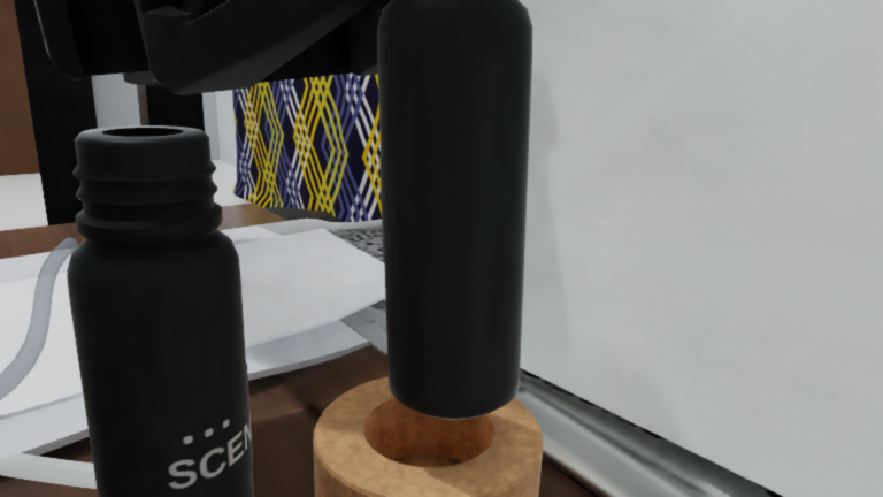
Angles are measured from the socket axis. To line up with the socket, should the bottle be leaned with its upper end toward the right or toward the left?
Its upper end should be leaned toward the right.
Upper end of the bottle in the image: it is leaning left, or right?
left
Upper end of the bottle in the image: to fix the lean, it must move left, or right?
right
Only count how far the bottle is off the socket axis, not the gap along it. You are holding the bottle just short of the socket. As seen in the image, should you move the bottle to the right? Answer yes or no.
No
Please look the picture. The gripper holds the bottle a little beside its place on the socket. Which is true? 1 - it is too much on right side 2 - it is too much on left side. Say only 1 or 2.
1
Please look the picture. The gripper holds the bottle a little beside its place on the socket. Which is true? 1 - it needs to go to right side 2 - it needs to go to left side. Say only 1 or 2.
2
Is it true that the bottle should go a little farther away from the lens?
Yes
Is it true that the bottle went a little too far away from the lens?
No
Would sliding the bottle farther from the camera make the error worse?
No
